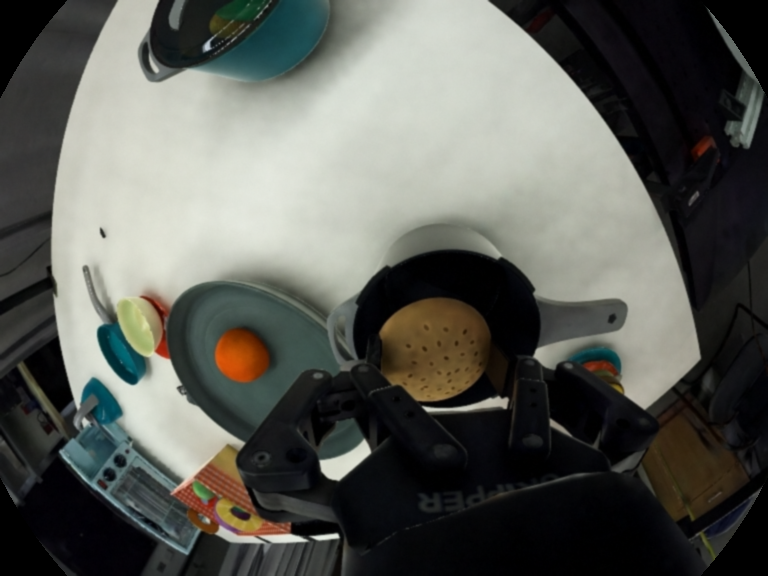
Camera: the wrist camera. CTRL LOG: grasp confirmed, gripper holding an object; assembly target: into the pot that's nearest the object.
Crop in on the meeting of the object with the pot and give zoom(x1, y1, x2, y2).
zoom(260, 130, 690, 560)
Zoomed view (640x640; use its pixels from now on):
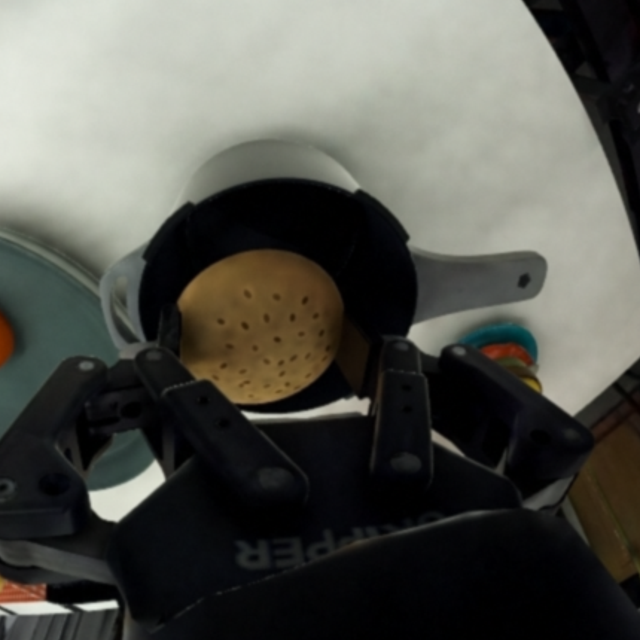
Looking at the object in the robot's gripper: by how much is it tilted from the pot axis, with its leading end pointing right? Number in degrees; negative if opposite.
-6
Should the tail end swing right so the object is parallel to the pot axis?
no
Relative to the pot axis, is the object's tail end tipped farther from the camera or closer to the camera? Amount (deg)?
1° farther
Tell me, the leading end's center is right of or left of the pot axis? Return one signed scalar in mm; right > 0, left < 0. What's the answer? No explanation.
-9
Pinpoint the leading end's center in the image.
(257, 325)
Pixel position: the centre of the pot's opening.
(280, 316)
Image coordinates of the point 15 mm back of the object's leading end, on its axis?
(261, 350)
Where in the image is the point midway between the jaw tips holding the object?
(256, 320)
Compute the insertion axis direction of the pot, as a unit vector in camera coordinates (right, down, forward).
[0.13, -0.41, 0.90]
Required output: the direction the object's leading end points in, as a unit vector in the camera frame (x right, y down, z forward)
[0.03, -0.42, 0.91]
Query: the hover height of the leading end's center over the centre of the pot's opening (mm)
4
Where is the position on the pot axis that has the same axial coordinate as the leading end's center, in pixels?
(280, 322)
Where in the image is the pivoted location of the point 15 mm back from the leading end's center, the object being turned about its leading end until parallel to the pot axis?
(257, 350)
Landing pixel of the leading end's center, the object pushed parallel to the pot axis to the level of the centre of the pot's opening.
(257, 319)
